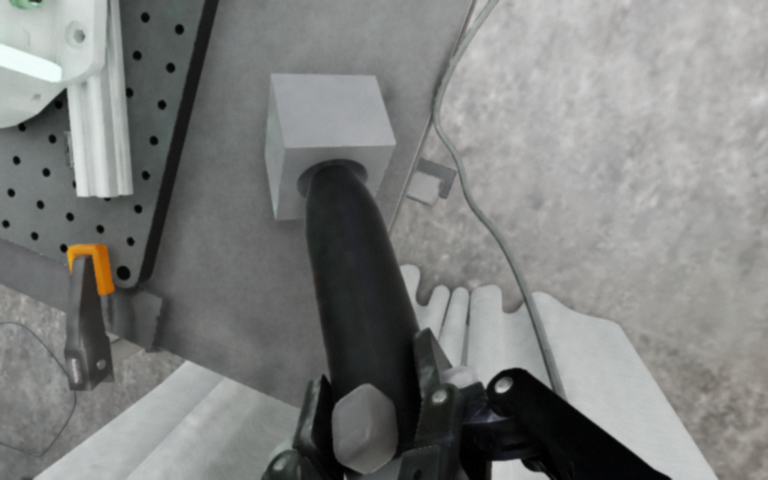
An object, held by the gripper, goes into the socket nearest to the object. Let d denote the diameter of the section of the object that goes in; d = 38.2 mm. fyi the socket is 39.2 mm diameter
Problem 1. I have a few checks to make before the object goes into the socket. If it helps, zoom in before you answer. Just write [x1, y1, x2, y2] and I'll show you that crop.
[40, 10, 500, 470]
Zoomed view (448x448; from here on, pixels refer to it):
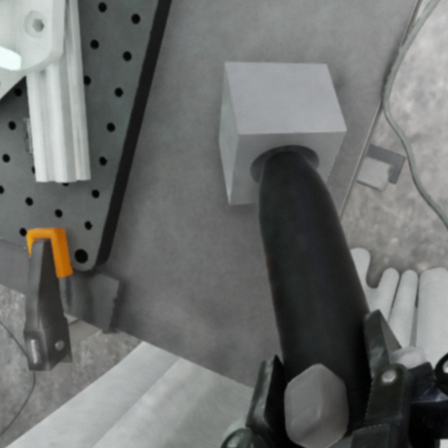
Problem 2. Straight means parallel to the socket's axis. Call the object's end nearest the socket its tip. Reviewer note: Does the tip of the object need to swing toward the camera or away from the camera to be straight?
The tip needs to swing 14° toward the camera.
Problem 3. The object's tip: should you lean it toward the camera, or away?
toward
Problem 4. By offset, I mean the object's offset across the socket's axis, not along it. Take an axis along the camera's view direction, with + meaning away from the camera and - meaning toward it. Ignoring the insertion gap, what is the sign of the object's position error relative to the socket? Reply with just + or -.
-
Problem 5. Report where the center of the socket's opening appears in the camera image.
[285, 167]
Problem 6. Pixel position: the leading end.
[285, 166]
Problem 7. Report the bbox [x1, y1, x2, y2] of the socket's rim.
[249, 145, 319, 186]
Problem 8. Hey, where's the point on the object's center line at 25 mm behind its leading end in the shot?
[293, 199]
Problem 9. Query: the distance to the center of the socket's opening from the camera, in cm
28.0 cm
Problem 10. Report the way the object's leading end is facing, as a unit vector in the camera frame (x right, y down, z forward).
[-0.22, -0.73, 0.64]
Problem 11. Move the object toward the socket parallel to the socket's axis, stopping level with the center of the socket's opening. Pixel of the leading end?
[284, 161]
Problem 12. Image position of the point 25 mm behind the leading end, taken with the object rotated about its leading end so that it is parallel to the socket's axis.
[294, 205]
